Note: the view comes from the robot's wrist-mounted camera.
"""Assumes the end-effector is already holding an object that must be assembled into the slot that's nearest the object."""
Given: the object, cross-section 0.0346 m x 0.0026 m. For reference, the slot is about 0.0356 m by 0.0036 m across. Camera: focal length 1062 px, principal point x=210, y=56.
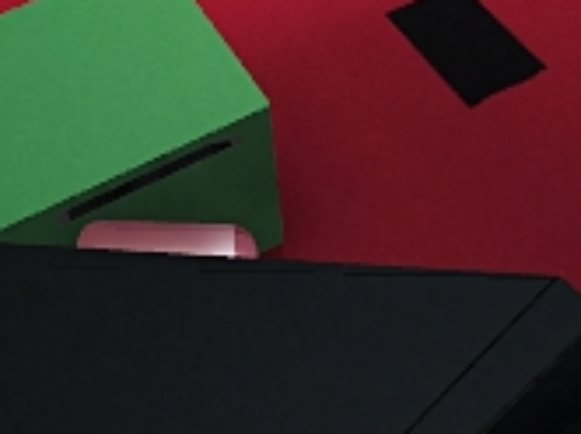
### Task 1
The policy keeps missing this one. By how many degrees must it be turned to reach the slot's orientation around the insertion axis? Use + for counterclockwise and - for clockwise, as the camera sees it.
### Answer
11°
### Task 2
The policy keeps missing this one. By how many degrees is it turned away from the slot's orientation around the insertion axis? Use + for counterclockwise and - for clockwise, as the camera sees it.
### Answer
-11°
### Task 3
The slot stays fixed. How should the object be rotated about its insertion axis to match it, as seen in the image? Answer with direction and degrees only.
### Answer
counterclockwise 11 degrees
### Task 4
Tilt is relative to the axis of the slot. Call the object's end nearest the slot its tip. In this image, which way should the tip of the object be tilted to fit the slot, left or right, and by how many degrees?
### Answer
Left, 24 degrees
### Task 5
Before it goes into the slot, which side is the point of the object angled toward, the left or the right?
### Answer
It's angled toward the right.
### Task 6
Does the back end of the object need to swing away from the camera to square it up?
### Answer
Yes
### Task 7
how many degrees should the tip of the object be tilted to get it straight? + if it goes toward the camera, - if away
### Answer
+8°
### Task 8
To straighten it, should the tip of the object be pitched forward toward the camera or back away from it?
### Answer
The tip should be pitched forward toward the camera.
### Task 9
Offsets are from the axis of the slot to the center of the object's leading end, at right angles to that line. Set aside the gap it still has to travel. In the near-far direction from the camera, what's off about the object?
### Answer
It's too far from the camera.
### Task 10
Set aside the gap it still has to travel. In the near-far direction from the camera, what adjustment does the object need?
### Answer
Move it nearer the camera.
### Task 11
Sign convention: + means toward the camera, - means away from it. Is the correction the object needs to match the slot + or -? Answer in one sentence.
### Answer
The correction is +.
